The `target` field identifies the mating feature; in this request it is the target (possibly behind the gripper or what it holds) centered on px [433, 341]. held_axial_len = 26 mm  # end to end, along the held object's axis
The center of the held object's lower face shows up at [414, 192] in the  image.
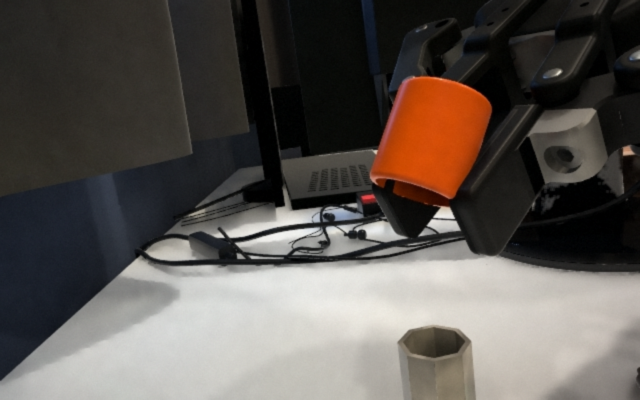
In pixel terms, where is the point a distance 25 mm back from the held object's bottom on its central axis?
[443, 102]

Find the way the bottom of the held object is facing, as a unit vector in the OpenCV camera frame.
[-0.33, 0.94, -0.11]

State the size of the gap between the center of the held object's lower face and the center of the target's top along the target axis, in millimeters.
41 mm

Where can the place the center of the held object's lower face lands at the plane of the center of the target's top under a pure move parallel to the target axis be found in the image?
[428, 338]

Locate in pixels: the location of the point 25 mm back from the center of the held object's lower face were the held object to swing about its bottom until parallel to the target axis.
[404, 93]

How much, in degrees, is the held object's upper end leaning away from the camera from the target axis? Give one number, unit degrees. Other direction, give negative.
24

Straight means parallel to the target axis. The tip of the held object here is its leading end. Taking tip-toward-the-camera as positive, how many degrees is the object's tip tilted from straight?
24 degrees

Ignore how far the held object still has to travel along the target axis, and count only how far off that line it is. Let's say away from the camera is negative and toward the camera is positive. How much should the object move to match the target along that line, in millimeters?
+2 mm

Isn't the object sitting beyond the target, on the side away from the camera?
Yes

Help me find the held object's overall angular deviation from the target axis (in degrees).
33 degrees
